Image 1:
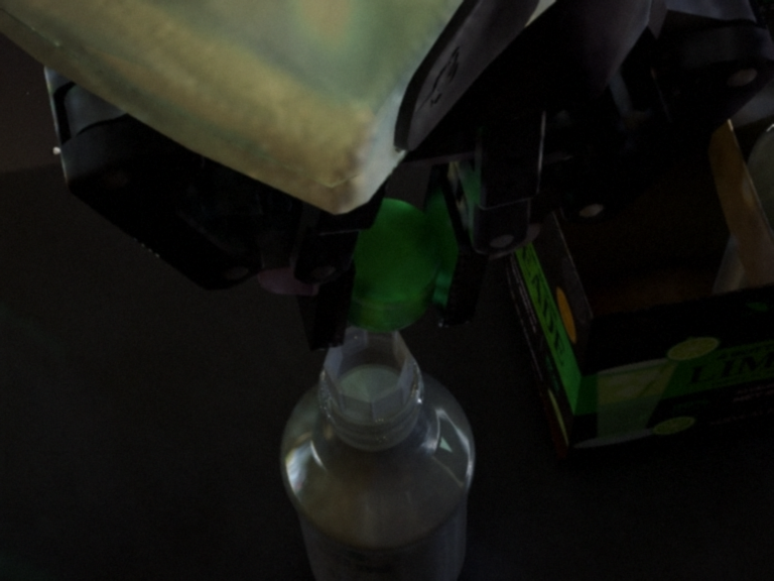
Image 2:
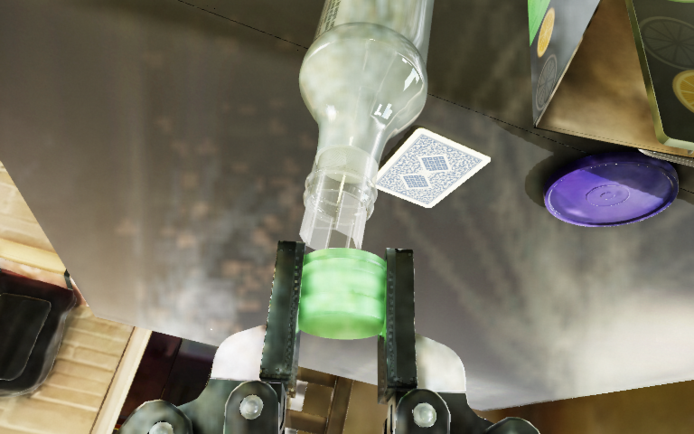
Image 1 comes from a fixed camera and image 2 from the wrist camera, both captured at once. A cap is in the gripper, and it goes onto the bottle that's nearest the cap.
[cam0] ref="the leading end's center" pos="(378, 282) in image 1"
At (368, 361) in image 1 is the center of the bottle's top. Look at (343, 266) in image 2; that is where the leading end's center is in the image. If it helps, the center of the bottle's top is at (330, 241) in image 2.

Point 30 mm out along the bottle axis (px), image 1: (362, 310)
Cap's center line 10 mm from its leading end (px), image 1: (382, 262)
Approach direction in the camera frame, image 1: [0.03, 0.39, 0.92]
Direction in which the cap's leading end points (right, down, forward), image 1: [-0.10, 0.42, 0.90]
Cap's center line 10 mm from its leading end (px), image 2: (341, 300)
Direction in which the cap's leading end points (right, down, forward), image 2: [0.04, -0.87, 0.50]
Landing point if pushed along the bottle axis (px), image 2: (351, 226)
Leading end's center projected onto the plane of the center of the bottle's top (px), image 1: (380, 305)

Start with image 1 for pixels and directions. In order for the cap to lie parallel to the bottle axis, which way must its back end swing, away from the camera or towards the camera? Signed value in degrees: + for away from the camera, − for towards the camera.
-1

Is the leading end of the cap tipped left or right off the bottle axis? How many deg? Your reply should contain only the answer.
7° left

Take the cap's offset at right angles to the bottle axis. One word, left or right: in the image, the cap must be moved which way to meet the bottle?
left

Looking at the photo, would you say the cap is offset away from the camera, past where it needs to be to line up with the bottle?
Yes
